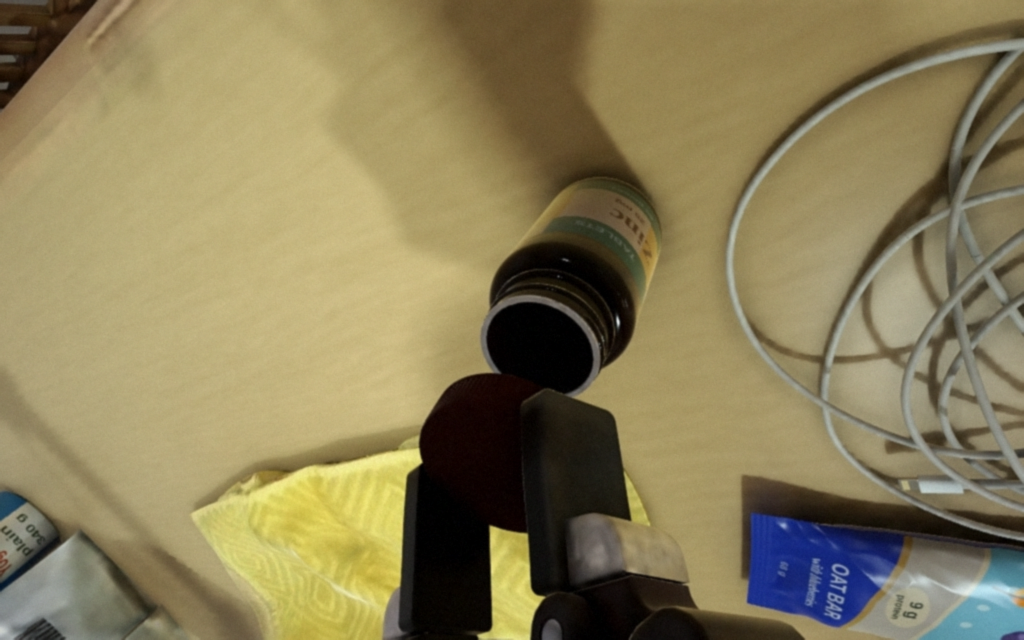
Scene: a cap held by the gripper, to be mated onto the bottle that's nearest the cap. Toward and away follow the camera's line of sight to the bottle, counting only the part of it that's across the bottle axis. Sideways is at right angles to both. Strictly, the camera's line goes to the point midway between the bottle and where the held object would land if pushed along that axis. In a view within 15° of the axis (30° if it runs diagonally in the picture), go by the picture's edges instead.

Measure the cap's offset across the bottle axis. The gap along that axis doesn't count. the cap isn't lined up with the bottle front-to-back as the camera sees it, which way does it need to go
forward, toward the camera
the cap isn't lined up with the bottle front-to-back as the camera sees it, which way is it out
back, away from the camera
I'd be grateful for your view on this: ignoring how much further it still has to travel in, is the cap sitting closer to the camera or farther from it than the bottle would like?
farther
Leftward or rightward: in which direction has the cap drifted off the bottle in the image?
Rightward
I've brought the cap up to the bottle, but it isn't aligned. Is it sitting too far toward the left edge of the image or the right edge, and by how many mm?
The right edge, 5.1 mm
